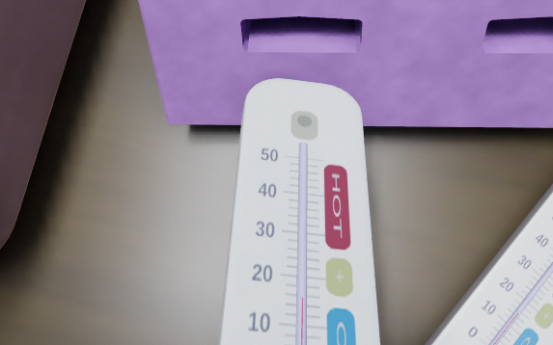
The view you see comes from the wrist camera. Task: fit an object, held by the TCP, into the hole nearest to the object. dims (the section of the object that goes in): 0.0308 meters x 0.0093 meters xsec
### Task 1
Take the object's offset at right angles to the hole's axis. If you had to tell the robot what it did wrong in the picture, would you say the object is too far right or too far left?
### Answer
I'd say it's too far right.
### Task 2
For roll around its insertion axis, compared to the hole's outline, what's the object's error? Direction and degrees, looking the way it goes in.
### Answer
Clockwise 10°
